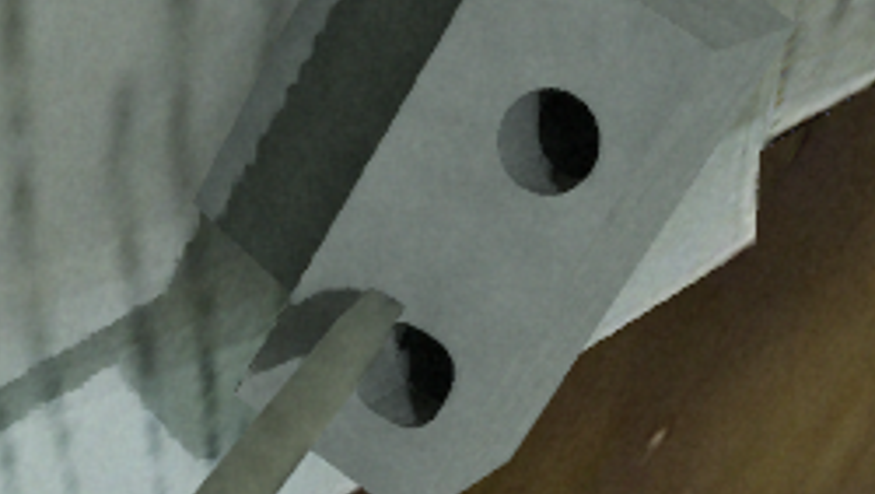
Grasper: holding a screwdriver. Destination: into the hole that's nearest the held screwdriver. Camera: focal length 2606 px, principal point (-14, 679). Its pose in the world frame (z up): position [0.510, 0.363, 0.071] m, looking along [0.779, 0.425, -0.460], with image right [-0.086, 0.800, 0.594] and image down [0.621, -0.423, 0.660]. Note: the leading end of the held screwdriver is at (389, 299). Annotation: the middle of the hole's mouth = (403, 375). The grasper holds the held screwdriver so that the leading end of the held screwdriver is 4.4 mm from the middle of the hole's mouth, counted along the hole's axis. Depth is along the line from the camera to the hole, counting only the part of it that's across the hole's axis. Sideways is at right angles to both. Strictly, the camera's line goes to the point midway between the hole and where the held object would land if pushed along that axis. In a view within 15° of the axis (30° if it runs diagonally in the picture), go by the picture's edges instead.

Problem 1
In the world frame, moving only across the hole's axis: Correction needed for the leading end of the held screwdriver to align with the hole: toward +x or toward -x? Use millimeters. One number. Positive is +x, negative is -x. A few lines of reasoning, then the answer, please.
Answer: Move toward the bottom of the picture ≈ 7.9 mm, along [0.56, -0.01, 0.83]
Move further from the camera ≈ 4.2 mm, along [0.72, -0.49, -0.49]
x: 7.9 × 0.56 + 4.2 × 0.72 = 7.4 mm
Final answer: +7.4
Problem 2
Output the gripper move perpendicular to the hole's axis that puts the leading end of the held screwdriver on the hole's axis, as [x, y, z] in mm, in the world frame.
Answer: [7.4, -2.1, 4.5]
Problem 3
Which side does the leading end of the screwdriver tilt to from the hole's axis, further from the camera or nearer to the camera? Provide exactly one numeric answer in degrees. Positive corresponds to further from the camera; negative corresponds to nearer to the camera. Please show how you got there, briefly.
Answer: Leading end at (389, 299)
50 mm back along its center line: (266, 455)
If it were straight, that would be at (179, 394)
The difference has a component of 47.5 px nearer to the camera
At about 9.96 px/mm, that's 47.5 / 9.96 = 4.8 mm
Its back end leans asin(4.8 / 50) = 6° that way, so its leading end points further from the camera
Final answer: +6
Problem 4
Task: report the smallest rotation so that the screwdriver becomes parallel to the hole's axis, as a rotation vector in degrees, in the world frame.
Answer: [10, -5, 0]
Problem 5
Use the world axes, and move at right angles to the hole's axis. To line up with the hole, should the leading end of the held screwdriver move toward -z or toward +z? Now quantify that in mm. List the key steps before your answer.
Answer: Move toward the bottom of the picture ≈ 7.9 mm, along [0.56, -0.01, 0.83]
Move further from the camera ≈ 4.2 mm, along [0.72, -0.49, -0.49]
z: 7.9 × 0.83 + 4.2 × -0.49 = 4.5 mm
Final answer: +z, 4.5 mm
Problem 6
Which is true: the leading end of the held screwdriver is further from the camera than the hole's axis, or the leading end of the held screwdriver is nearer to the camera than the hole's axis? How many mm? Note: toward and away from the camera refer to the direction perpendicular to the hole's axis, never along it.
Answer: nearer, 4.2 mm
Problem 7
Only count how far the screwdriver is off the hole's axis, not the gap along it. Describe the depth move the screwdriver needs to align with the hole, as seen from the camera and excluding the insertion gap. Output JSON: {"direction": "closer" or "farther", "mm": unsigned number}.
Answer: {"direction": "farther", "mm": 4.2}
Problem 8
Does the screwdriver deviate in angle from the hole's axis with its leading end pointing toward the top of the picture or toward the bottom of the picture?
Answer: up
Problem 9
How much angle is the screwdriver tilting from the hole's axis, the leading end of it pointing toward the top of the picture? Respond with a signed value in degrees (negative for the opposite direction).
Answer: +10
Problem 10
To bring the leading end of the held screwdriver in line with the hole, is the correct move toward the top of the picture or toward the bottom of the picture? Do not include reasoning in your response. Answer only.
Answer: down
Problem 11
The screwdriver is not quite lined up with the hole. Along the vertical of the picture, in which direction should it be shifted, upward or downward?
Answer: Downward
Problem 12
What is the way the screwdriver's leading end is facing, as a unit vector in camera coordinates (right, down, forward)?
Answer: [0.35, -0.40, 0.85]
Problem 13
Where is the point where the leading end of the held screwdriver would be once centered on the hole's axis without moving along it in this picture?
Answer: (388, 383)
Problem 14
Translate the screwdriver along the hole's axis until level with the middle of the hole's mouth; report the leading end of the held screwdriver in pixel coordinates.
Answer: (404, 292)
